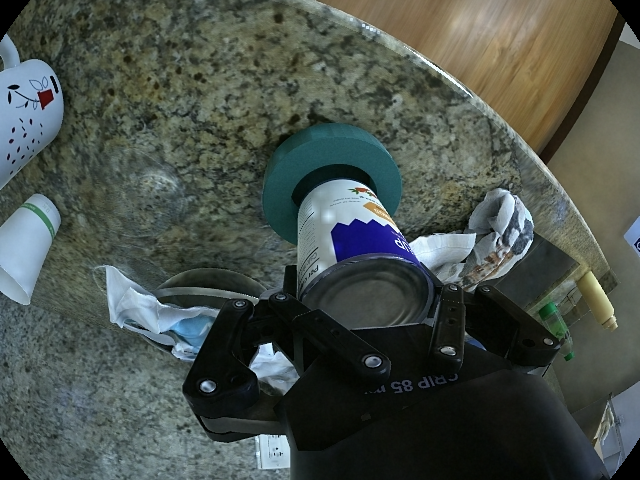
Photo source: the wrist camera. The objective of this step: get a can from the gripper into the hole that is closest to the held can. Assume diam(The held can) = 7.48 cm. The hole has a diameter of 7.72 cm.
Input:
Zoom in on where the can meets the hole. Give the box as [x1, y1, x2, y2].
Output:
[230, 100, 510, 380]
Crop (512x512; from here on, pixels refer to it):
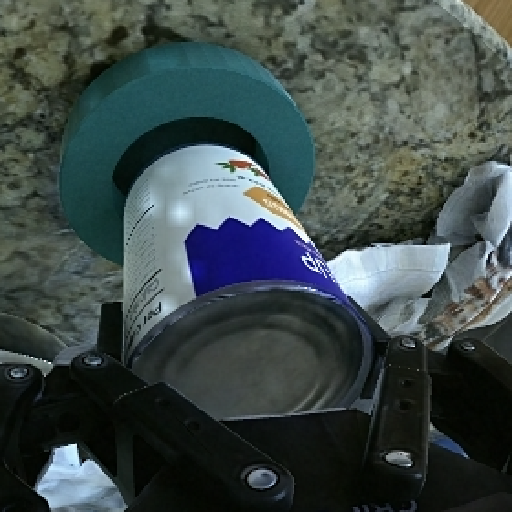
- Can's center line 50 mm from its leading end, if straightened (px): (223, 297)
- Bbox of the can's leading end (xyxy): [122, 141, 276, 281]
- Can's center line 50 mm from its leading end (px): (218, 274)
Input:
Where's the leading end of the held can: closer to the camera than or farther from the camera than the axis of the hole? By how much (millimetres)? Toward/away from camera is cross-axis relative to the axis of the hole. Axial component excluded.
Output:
Farther, 10.8 mm
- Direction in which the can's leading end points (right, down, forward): [-0.07, -0.52, 0.85]
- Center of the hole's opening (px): (191, 187)
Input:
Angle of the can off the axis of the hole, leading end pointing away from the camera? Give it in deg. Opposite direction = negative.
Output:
15
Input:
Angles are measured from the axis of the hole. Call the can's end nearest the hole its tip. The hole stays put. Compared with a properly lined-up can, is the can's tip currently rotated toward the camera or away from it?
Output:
The tip is rotated 15° away from the camera.
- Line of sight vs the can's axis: 28°
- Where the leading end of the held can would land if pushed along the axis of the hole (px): (197, 203)
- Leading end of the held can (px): (201, 216)
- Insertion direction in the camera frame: [-0.13, -0.71, 0.69]
